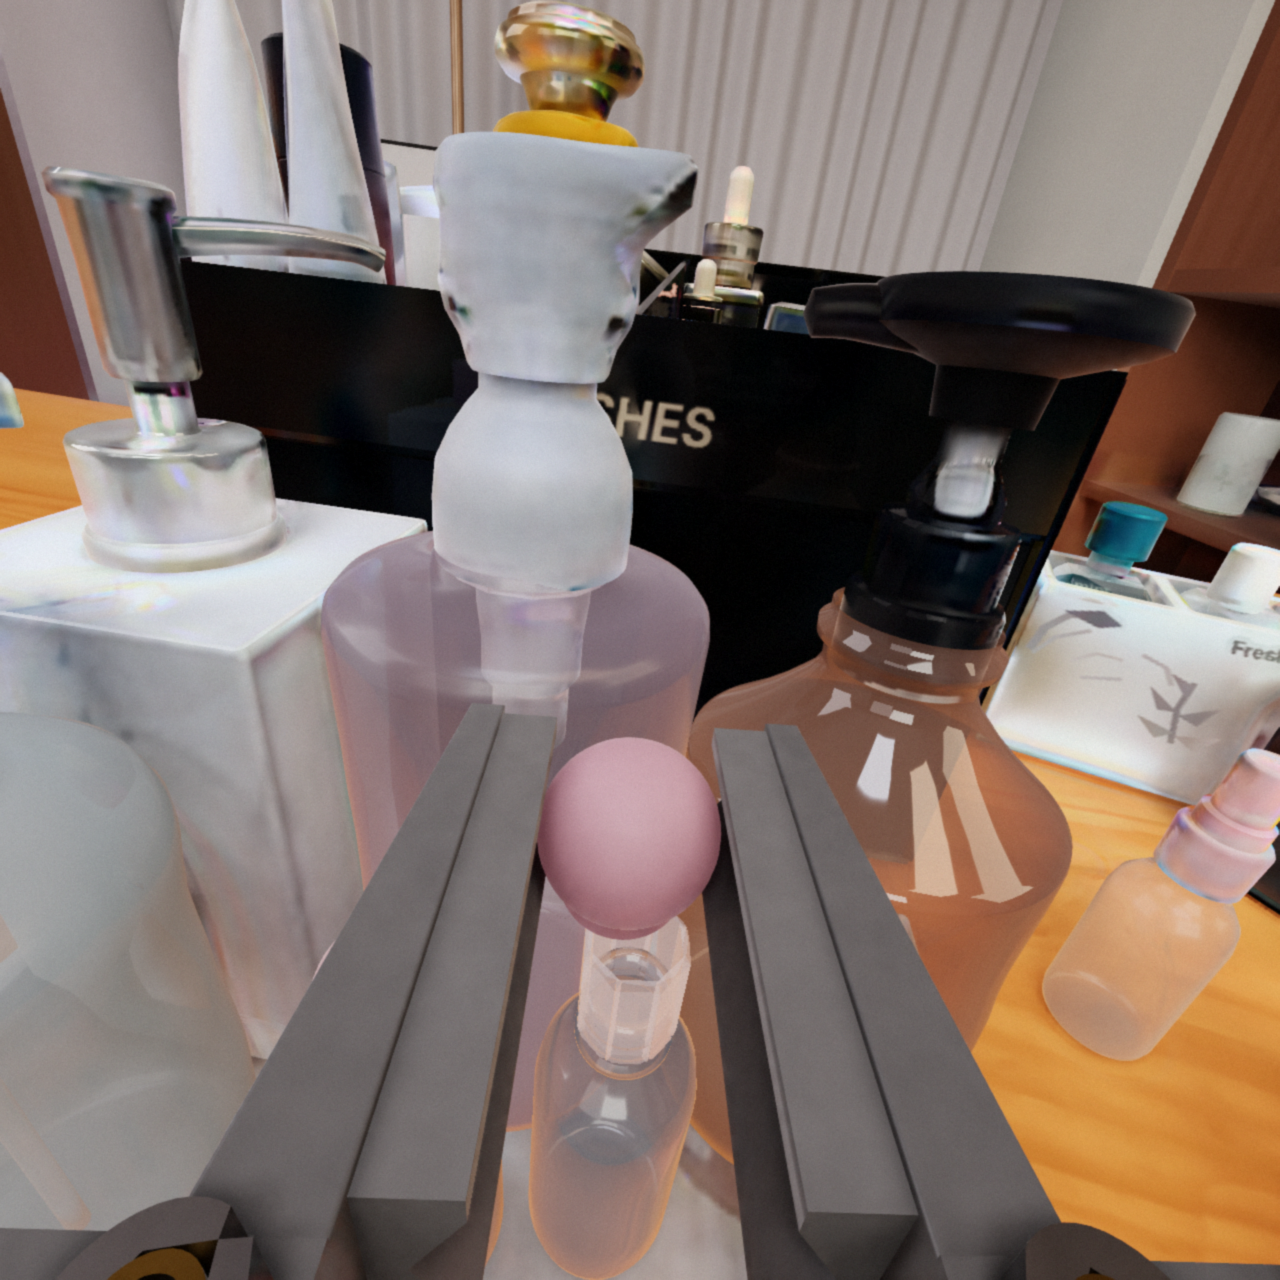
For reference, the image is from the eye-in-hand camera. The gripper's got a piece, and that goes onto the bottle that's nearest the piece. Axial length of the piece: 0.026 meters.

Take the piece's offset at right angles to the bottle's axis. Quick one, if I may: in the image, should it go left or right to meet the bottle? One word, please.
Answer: right
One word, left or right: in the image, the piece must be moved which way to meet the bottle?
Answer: right
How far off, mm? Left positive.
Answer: 4.0 mm
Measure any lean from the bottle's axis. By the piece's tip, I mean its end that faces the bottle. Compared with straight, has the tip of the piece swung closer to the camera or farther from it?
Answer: farther
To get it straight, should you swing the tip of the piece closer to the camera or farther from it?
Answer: closer
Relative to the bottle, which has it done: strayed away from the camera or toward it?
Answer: toward
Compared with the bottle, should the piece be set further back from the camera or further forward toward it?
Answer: Further back
